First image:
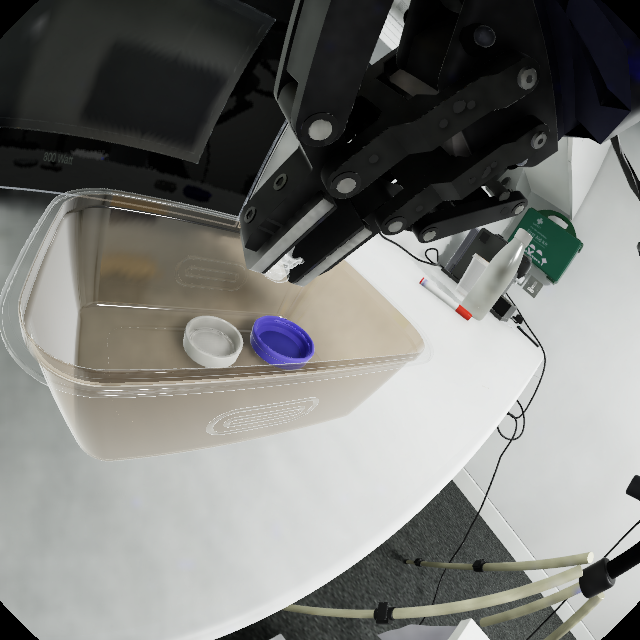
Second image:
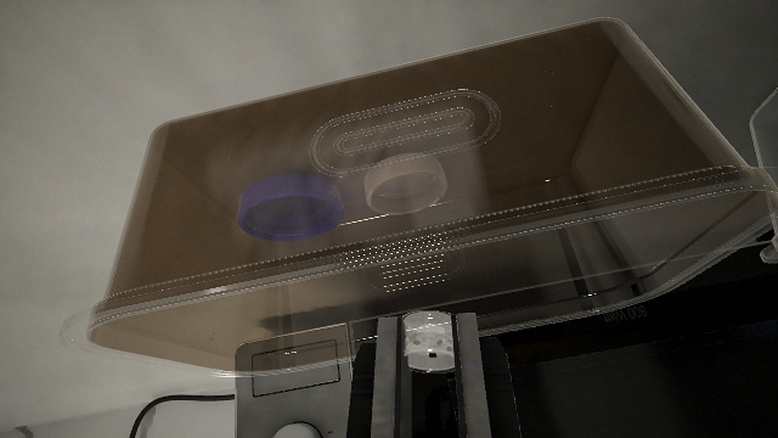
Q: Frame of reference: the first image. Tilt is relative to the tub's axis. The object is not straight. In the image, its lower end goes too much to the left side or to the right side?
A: left
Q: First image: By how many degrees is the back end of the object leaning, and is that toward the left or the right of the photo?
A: 17°, toward the right.
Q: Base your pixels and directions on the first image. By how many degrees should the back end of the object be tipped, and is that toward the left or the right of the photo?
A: 17°, toward the left.
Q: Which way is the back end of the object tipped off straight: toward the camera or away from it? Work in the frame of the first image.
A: The back end is tipped toward the camera.
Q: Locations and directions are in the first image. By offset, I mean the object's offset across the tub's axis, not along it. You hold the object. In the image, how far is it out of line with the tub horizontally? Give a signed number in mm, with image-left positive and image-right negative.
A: -2.2 mm
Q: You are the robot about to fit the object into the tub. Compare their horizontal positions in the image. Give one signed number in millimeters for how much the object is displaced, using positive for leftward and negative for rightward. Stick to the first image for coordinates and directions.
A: -2.2 mm
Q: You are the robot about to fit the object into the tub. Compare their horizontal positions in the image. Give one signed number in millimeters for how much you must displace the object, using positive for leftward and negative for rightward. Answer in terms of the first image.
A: +2.2 mm
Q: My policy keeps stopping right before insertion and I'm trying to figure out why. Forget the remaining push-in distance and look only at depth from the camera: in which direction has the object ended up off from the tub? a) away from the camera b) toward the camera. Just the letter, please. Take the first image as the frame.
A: b
